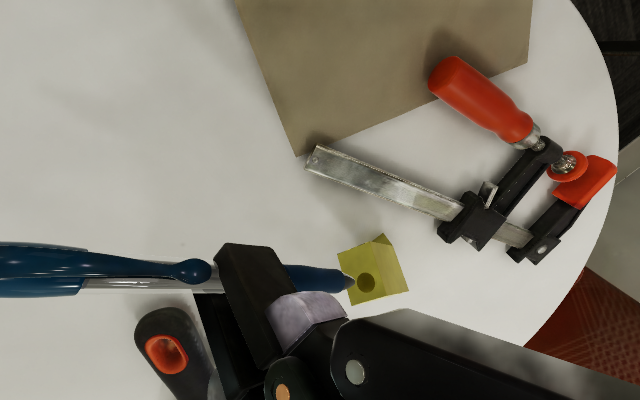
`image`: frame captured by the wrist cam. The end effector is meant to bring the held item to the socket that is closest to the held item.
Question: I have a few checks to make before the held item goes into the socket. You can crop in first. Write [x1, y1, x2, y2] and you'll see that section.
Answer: [290, 200, 410, 320]
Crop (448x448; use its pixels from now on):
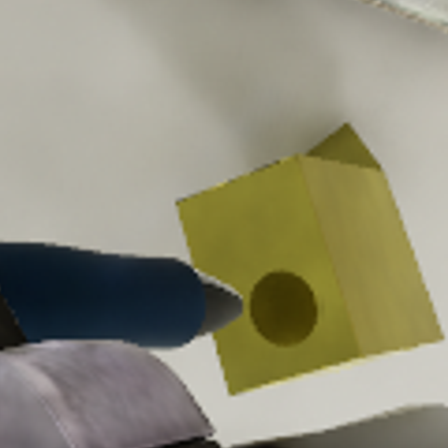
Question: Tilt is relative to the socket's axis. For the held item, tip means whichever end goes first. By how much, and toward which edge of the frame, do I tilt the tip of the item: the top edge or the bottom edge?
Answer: 3° toward the top edge
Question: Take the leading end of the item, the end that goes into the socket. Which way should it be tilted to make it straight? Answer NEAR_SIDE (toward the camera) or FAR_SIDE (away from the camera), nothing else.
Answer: FAR_SIDE
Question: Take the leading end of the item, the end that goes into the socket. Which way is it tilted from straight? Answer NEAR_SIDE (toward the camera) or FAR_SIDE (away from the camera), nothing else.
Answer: NEAR_SIDE
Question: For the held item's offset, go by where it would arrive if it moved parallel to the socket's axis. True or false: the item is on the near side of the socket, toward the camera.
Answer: True
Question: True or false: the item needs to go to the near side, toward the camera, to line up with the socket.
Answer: False
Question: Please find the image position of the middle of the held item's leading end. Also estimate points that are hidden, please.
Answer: (232,305)
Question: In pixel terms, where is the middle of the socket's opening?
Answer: (282,308)
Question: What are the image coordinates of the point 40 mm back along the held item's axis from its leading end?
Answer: (46,297)
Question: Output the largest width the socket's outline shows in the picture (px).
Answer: 77 px
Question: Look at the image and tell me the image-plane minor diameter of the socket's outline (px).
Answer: 67 px
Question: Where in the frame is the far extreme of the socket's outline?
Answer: (249,310)
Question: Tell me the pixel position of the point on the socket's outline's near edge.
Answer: (317,305)
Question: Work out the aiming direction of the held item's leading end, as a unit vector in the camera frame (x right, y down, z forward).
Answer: [0.61, 0.24, 0.76]
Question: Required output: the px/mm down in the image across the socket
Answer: 6.3
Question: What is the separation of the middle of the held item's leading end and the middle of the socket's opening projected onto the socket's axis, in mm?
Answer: 29.8 mm
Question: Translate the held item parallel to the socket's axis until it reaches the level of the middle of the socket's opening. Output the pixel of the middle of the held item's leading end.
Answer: (314,299)
